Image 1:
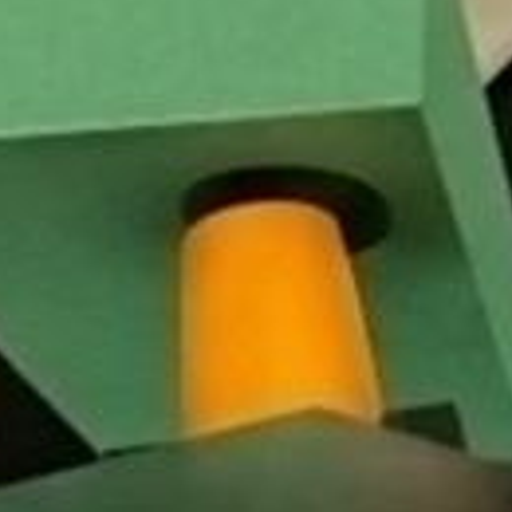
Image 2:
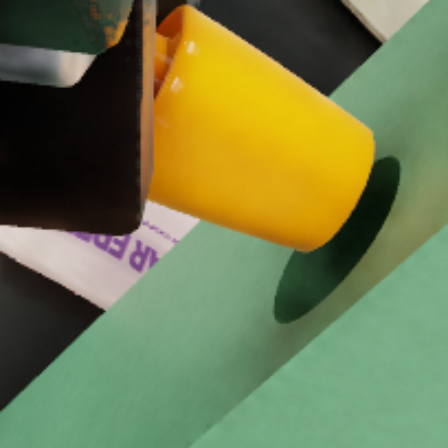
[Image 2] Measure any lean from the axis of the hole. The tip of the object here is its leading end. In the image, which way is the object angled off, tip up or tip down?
Tip up

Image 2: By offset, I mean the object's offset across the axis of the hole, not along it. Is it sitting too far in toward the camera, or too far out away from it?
Too far in toward the camera

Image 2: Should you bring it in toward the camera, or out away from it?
Out away from it

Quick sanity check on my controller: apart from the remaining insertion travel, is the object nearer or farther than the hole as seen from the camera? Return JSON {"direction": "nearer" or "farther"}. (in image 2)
{"direction": "nearer"}

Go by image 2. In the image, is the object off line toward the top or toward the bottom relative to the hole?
Toward the top

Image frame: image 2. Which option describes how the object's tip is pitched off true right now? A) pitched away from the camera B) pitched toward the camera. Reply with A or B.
A

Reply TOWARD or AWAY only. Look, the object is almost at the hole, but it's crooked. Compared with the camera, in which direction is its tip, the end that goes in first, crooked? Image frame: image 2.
AWAY

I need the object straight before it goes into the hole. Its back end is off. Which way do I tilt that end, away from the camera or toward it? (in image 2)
Away from the camera.
